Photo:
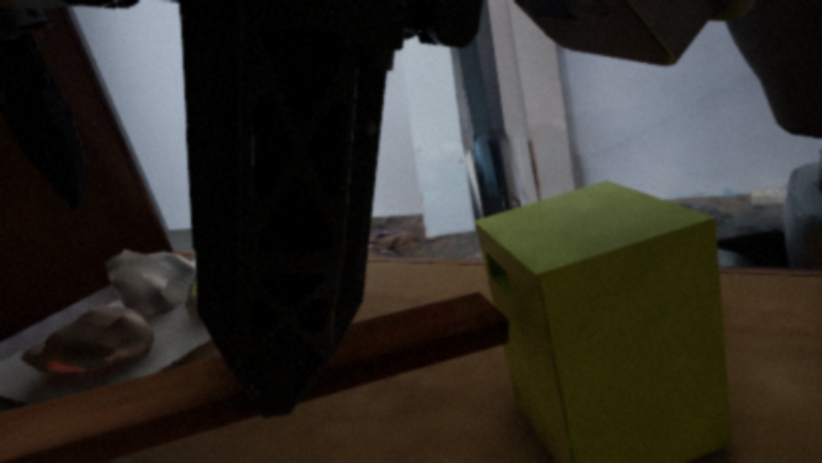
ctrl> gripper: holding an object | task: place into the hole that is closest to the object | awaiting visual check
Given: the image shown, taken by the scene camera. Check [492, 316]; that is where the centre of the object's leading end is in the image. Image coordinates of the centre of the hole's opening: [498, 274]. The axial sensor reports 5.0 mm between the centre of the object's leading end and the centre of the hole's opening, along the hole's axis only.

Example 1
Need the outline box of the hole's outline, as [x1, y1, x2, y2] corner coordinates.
[485, 250, 513, 301]
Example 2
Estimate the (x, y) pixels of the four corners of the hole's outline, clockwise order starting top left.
[485, 250], [507, 272], [513, 301], [491, 277]
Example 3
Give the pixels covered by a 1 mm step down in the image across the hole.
3.9
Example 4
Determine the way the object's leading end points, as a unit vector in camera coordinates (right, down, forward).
[0.93, -0.19, 0.33]
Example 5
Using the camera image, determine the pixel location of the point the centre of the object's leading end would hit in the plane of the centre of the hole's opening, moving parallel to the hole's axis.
[511, 310]
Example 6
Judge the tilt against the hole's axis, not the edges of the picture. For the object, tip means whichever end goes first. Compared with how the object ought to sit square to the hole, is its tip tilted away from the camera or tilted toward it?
Away from the camera
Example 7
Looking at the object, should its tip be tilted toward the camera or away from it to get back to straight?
toward
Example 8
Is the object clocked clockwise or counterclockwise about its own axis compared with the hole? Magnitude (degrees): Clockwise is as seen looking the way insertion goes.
7° clockwise
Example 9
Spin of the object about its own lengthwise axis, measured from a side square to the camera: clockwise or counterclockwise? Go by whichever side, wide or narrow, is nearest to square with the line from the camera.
clockwise
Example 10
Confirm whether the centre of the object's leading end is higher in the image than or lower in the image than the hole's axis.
lower
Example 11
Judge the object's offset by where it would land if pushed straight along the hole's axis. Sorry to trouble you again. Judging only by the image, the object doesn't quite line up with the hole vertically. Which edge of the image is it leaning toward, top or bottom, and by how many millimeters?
Bottom, 9.6 mm
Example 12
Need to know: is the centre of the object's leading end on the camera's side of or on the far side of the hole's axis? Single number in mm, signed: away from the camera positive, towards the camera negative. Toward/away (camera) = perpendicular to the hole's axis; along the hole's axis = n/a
-0.2
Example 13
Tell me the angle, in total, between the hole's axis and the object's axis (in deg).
14
